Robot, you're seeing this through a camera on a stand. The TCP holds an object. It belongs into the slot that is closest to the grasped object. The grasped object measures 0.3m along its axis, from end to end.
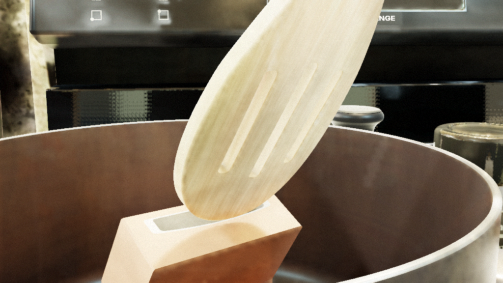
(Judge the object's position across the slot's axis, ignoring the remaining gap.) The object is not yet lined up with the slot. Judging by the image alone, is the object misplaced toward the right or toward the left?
Toward the right

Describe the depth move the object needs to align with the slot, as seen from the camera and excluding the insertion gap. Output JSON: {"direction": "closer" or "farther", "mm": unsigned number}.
{"direction": "farther", "mm": 2.7}
